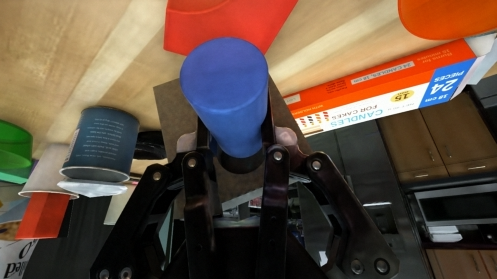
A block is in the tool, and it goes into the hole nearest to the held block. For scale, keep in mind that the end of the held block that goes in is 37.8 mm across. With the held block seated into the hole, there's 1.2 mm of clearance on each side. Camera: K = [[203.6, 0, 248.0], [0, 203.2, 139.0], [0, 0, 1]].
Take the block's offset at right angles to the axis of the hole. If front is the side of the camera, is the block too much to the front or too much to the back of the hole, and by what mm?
Too much to the back, 8.4 mm.
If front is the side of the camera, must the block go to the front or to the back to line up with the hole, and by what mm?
To the front, 8.4 mm.
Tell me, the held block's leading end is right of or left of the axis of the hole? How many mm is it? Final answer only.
Right, 3.7 mm
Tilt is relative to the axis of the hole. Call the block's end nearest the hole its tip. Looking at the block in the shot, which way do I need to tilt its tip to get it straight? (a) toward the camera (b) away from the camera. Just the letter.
a
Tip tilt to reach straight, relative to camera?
6.5° toward the camera.
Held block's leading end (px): (241, 134)
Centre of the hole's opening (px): (241, 149)
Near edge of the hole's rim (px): (248, 172)
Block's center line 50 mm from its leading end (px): (232, 102)
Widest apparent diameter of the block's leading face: 49 px
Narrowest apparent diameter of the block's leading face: 46 px
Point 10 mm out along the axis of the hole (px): (239, 144)
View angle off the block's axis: 20.9 degrees
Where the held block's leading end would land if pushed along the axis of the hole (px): (242, 138)
